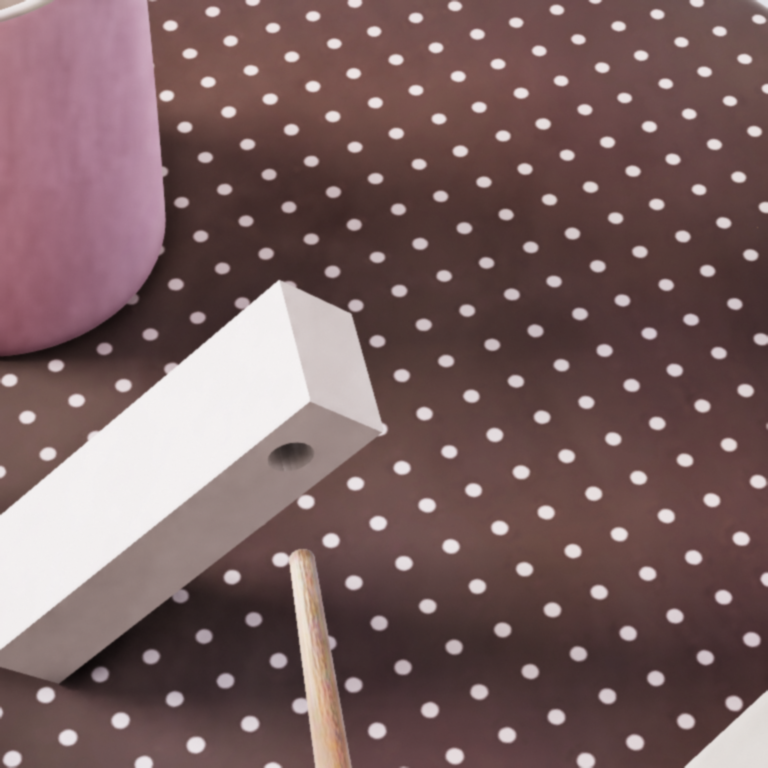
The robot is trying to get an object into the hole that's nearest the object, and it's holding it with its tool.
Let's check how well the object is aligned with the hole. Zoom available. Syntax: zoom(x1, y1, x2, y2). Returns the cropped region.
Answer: zoom(50, 300, 440, 690)
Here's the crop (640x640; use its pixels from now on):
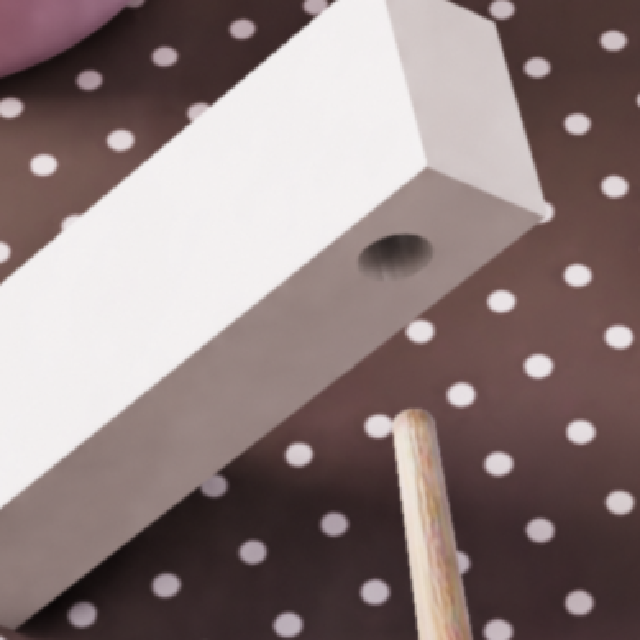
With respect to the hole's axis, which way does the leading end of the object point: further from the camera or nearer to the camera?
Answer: Further
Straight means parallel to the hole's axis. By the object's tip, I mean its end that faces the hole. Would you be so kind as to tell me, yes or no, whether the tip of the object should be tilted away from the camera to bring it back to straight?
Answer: No
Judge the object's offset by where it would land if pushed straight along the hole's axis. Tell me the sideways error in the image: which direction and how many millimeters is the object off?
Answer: Left, 2.6 mm
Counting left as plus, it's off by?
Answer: 2.6 mm
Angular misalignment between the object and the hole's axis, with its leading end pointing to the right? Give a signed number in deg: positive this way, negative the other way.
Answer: 4
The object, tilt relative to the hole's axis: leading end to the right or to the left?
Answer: Right
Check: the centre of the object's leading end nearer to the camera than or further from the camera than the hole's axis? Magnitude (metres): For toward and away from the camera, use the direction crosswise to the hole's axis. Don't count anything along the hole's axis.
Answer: Nearer, 0.0033 m
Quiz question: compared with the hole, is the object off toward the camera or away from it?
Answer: Toward it
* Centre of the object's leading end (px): (412, 420)
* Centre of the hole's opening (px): (395, 257)
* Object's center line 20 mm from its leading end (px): (433, 556)
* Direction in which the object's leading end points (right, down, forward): [-0.14, -0.71, 0.69]
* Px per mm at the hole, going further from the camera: 4.8
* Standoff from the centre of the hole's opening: 0.0250 m
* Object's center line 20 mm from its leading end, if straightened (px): (448, 566)
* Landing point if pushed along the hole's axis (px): (370, 247)
